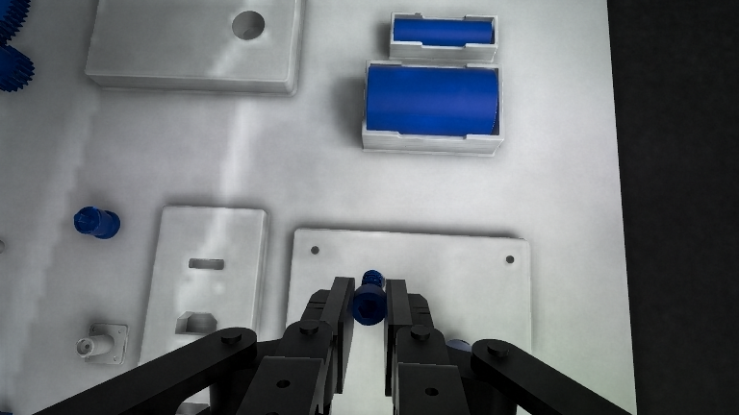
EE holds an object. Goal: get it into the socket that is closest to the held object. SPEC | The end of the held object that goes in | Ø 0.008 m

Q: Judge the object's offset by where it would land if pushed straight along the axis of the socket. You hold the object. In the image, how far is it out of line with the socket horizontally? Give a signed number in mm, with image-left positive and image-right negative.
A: +1 mm
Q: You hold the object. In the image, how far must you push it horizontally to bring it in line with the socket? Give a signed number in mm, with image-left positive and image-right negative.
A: -1 mm
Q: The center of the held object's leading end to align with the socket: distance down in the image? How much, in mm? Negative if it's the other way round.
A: 0
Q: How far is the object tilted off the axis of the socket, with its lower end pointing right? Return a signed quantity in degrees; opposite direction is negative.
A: 1.6
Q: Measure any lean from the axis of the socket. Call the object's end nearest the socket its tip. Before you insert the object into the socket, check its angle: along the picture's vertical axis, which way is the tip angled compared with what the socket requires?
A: Up
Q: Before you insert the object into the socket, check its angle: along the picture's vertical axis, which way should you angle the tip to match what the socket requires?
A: Down
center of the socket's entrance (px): (375, 281)
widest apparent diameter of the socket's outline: 20 px
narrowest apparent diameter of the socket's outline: 19 px
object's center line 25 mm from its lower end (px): (369, 305)
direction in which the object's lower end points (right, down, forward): [0.05, -0.21, 0.98]
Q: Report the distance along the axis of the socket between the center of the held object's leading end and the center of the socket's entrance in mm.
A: Can't tell exactly from nearly end-on: about 16 to 37 mm. A side view would settle it.
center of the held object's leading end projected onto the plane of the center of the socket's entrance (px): (373, 281)
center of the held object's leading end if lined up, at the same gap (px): (374, 279)
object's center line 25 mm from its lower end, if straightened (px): (371, 275)
